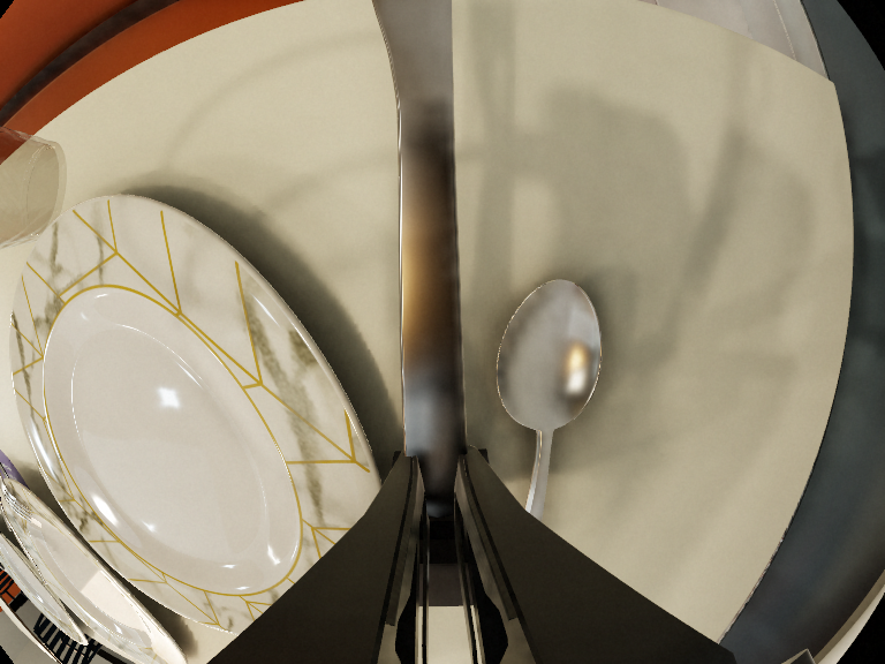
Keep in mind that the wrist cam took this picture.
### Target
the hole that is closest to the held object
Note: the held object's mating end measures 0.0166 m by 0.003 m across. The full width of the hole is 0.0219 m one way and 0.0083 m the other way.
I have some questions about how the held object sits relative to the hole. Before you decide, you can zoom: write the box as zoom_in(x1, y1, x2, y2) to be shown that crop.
zoom_in(310, 280, 610, 580)
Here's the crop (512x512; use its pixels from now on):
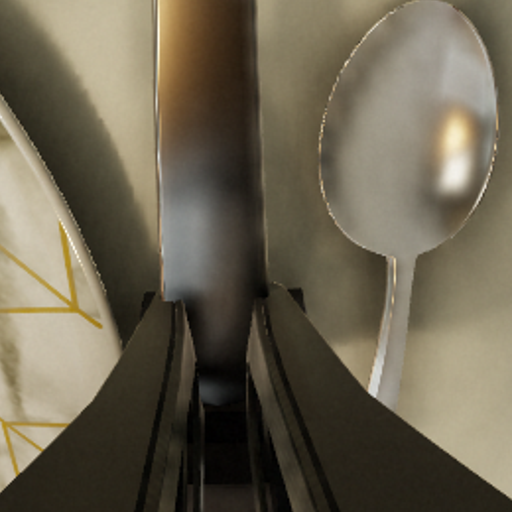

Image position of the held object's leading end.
(220, 399)

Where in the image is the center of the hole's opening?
(231, 426)

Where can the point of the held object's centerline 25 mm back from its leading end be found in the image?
(214, 296)

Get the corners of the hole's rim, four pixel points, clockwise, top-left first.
(169, 411), (294, 408), (298, 440), (165, 443)

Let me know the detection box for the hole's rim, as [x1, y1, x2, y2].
[165, 408, 298, 443]

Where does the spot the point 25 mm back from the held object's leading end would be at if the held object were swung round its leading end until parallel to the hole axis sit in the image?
(213, 277)

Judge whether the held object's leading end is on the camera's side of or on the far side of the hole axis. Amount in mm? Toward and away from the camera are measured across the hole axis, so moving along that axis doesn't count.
4 mm to the far side

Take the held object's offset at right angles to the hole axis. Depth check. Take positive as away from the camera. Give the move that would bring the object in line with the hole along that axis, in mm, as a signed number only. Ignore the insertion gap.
-4

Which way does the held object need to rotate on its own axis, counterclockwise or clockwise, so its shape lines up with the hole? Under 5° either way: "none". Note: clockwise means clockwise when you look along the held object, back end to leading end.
none

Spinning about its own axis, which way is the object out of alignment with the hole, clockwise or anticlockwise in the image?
It's out anticlockwise.

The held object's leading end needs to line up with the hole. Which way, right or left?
Right

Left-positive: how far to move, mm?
-2 mm

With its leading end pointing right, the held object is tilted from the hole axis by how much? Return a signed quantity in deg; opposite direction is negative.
0

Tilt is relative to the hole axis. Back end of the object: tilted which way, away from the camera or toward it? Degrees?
Toward the camera, 11°

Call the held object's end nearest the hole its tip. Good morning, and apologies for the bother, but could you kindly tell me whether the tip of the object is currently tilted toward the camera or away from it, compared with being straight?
Away
